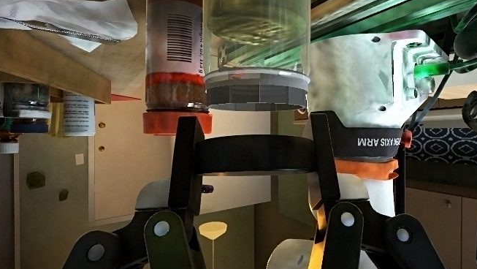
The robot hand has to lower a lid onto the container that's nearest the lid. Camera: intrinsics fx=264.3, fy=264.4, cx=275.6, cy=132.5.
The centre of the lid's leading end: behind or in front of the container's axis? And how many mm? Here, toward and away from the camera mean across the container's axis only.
Hard to tell from this view: somewhere between 8.0 mm in front and 14.0 mm behind. I'd look again from closer, or from another side.
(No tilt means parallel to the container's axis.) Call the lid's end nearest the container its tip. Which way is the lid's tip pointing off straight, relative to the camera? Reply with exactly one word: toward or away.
away
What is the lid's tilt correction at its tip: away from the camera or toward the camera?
The tip needs 11° toward the camera.
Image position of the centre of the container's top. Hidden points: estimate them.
(256, 107)
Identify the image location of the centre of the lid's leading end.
(255, 144)
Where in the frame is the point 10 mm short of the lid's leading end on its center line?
(256, 167)
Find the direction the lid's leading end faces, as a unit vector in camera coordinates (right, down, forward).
[-0.03, -0.98, 0.18]
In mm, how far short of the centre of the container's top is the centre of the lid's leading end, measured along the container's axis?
16.4 mm
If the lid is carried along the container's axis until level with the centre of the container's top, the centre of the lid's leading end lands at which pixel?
(255, 106)
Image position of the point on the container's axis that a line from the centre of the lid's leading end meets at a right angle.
(257, 144)
